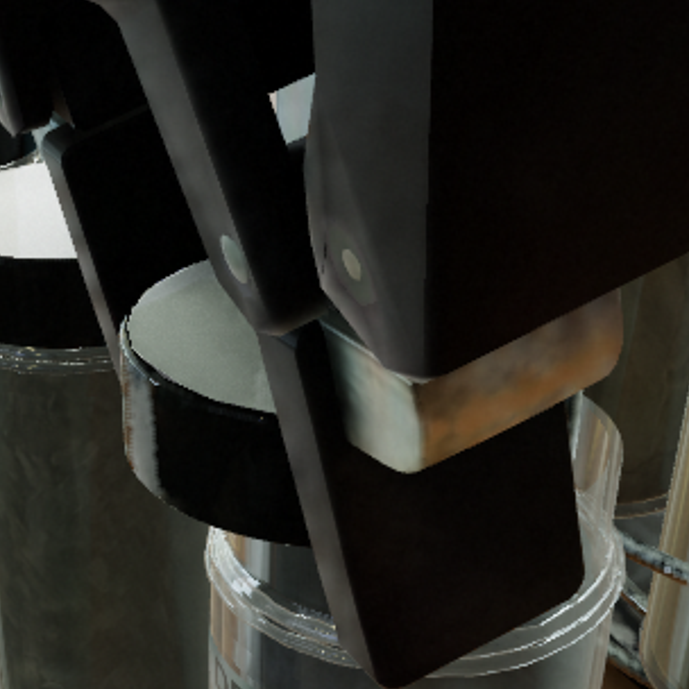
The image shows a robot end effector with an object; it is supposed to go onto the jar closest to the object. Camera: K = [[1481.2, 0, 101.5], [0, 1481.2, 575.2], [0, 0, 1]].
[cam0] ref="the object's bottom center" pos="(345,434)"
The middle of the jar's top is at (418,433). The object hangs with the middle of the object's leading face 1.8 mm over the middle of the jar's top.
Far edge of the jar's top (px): (419,352)
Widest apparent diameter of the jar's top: 399 px
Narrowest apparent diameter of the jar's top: 181 px
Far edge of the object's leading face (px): (354,343)
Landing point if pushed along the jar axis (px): (344,450)
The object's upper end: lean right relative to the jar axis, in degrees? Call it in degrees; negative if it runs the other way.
0
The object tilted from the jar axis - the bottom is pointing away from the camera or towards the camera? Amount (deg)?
0°
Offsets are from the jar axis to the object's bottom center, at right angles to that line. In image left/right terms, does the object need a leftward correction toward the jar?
No
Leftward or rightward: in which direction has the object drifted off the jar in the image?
Leftward
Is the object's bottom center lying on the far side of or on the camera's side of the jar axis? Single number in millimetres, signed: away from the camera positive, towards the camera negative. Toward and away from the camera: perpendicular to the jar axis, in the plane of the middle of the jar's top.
-4.4
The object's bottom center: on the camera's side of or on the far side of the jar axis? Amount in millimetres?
Camera's side, 4.4 mm
